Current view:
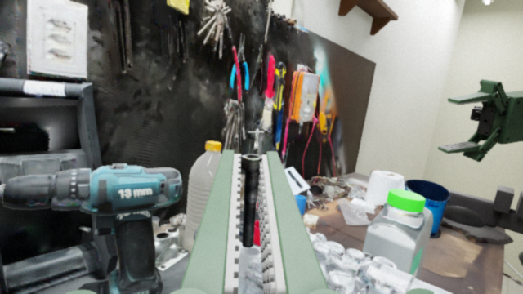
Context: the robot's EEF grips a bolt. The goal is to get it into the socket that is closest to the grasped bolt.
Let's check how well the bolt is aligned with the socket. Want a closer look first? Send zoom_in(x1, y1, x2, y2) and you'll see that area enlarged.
zoom_in(210, 180, 310, 280)
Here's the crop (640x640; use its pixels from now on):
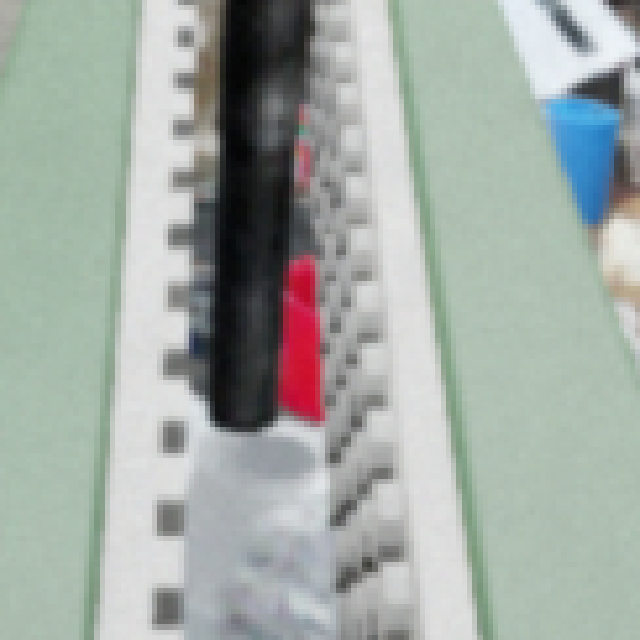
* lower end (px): [241, 423]
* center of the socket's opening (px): [272, 454]
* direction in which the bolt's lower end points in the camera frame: [-0.06, 0.91, 0.42]
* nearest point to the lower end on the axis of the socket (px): [274, 440]
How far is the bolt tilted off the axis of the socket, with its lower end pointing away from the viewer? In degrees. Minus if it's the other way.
15
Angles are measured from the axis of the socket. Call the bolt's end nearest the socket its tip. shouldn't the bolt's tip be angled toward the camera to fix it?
yes
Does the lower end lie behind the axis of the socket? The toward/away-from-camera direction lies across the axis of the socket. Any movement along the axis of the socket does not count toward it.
yes
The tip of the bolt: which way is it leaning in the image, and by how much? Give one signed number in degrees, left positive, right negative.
-3°
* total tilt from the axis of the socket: 15°
